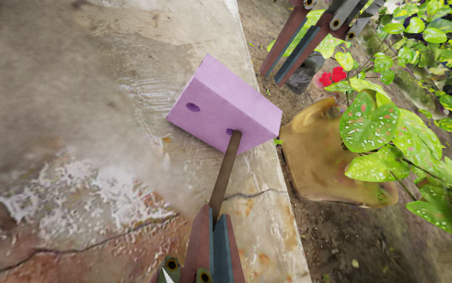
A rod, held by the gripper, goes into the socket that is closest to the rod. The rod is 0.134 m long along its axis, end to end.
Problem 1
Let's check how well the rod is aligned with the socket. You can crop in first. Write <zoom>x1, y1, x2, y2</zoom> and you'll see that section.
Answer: <zoom>190, 70, 290, 170</zoom>
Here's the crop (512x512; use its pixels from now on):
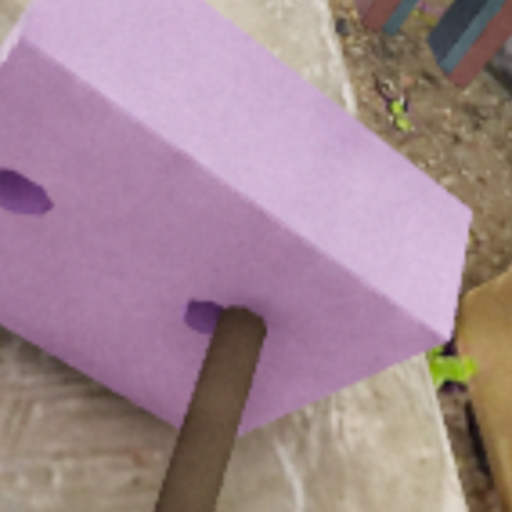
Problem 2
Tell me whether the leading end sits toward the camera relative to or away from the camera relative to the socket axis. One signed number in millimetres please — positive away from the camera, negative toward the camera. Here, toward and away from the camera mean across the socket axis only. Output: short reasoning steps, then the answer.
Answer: Leading end at (243, 321), socket at (212, 320)
Gap along the axis ≈ 1.3 mm
Pushed straight in, it lands at (244, 317)
Its miss has a component of 12.7 px toward the camera
Scale that way ≈ 2.29 px/mm
Offset = 12.7 / 2.29 = 5.5 mm
So: -5.5
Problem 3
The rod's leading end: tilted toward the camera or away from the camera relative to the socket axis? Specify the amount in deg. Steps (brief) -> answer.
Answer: If it were straight, the rod would be seen about 56° from end-on
It's seen about 48° from end-on
Its tail end leans 56 - 48 = 8° toward the camera, so its leading end points away from the camera
So: Away, 8°
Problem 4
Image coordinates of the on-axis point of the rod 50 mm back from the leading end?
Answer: (190, 490)
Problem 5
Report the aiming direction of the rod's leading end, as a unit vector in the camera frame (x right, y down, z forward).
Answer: [0.26, -0.74, 0.62]
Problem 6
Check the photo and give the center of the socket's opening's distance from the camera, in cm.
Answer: 24.0 cm
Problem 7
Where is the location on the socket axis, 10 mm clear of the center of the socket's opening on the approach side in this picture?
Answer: (201, 352)
